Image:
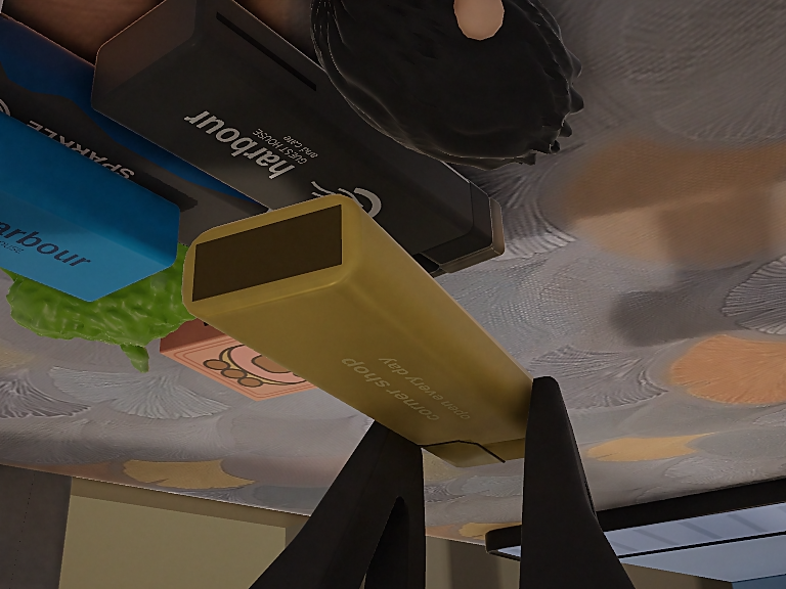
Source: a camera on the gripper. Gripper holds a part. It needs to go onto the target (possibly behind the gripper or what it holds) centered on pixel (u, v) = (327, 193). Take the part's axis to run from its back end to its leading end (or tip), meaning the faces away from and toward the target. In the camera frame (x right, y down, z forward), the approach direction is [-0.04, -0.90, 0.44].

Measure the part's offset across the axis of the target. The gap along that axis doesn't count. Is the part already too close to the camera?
Yes

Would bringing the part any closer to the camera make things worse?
Yes

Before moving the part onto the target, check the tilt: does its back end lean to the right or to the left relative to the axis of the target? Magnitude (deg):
left, 0.2 degrees

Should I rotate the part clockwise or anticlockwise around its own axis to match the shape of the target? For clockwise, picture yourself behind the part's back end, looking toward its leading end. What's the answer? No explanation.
anticlockwise

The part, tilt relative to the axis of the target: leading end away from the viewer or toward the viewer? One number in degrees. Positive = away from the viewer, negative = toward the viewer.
-1.1

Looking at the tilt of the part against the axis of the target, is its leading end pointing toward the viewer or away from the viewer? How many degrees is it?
toward, 1.1 degrees
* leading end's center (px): [411, 327]
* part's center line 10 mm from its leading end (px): [413, 390]
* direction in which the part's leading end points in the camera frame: [-0.03, -0.90, 0.42]
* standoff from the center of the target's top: 28 mm
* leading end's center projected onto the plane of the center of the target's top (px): [403, 172]
